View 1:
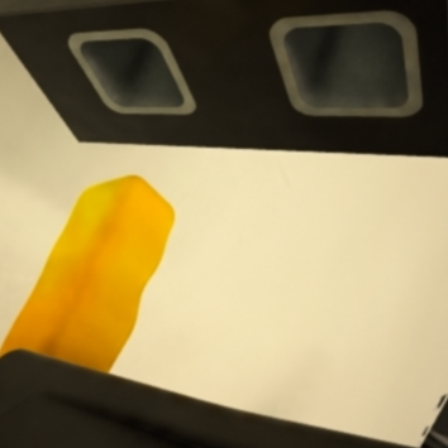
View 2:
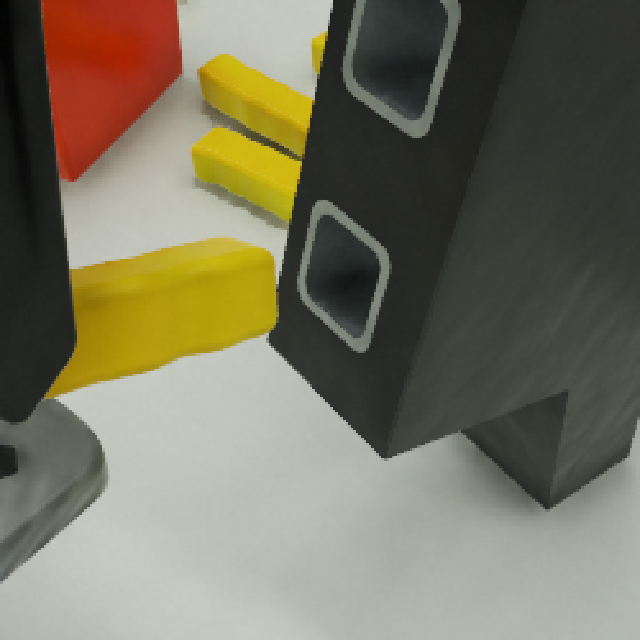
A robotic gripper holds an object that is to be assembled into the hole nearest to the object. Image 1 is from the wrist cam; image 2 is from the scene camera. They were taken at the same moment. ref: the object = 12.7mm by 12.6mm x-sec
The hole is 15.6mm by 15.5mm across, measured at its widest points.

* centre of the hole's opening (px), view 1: (132, 75)
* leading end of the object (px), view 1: (137, 192)
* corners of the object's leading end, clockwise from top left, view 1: (92, 178), (137, 166), (183, 207), (136, 215)
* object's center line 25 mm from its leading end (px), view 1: (69, 335)
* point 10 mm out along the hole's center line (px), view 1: (108, 119)
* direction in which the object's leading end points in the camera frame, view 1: [0.38, -0.83, 0.41]
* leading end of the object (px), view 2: (260, 281)
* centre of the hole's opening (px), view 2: (340, 276)
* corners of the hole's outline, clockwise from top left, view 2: (320, 206), (384, 259), (360, 345), (302, 291)
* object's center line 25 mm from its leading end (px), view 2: (95, 322)
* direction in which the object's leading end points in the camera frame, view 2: [0.82, -0.29, 0.49]
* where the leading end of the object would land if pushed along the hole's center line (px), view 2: (373, 253)
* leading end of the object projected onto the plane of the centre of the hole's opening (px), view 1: (181, 97)

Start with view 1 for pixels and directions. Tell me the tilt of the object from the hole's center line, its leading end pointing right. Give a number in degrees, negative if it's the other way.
0

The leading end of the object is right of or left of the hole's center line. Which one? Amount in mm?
right, 9.1 mm

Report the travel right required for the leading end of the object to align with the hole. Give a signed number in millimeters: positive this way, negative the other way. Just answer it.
-9.1

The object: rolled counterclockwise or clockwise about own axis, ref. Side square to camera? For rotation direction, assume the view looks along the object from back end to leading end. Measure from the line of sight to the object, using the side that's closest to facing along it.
clockwise

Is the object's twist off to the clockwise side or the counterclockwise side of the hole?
counterclockwise

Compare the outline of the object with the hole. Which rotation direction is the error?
Counterclockwise

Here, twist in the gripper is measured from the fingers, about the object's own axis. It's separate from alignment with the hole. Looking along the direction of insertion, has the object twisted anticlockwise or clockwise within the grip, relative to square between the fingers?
anticlockwise

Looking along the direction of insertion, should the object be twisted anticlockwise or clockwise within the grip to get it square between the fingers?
clockwise
